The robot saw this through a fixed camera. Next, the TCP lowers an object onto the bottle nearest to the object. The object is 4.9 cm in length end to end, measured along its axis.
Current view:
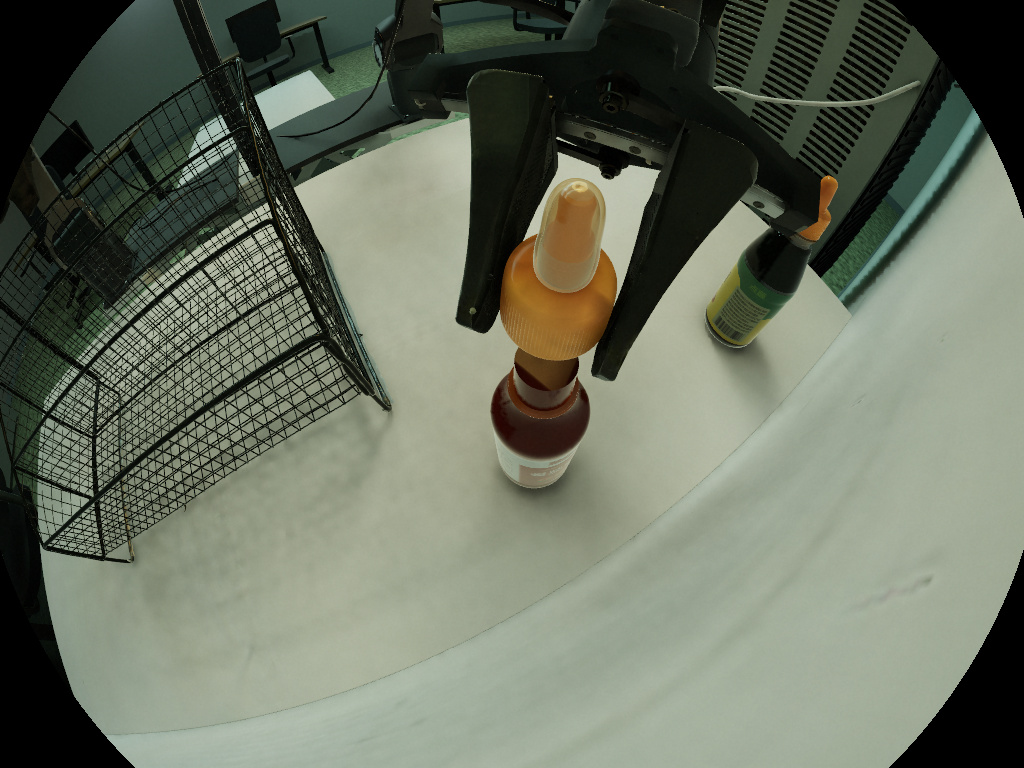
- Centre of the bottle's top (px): (546, 361)
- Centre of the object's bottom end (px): (554, 310)
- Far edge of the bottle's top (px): (550, 334)
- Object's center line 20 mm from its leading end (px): (562, 274)
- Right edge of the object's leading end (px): (607, 319)
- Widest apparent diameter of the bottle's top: 65 px
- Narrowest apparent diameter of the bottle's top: 57 px
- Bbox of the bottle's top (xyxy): [514, 333, 579, 391]
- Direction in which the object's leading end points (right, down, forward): [0.00, 0.27, 0.96]
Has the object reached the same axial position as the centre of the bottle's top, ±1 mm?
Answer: No
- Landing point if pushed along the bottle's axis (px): (546, 361)
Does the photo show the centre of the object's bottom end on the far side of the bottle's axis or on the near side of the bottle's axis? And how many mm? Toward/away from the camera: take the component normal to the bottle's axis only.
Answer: Near side, 0.1 mm
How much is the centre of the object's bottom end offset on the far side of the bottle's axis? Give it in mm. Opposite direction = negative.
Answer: -0.1
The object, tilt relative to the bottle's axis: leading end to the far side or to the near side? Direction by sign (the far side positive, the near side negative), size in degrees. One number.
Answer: +9
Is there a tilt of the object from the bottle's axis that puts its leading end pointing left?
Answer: Yes
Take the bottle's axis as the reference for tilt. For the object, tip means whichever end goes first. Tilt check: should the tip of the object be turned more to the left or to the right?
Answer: right
